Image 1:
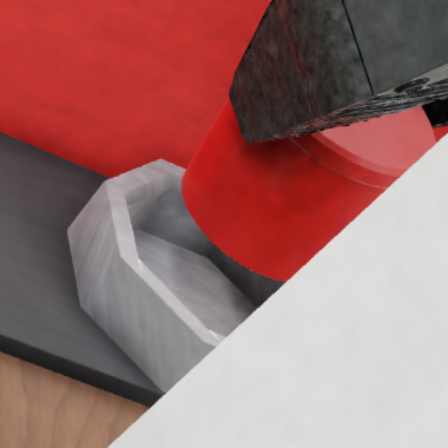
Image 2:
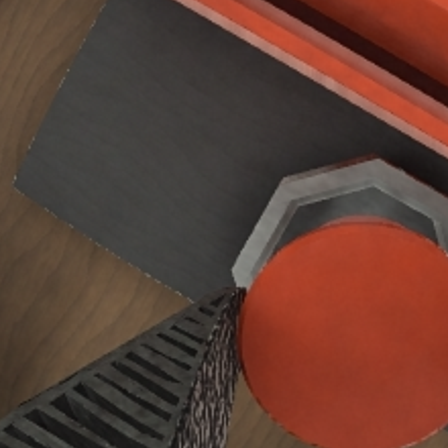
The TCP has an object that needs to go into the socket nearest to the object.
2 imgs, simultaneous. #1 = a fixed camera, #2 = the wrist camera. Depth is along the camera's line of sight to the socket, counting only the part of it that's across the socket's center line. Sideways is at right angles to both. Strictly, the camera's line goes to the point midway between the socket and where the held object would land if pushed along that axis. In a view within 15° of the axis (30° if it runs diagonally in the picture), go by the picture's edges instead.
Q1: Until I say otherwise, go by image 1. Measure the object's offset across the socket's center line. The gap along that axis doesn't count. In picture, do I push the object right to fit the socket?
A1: Yes

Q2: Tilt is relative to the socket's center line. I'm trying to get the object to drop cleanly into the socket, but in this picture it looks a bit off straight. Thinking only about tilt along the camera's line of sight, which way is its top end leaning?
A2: Toward the camera

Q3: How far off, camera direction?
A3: 0.7 mm too far from the camera.

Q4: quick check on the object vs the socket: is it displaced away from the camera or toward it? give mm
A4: away from the camera, 0.7 mm

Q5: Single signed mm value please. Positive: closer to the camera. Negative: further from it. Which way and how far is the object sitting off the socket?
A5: -0.7
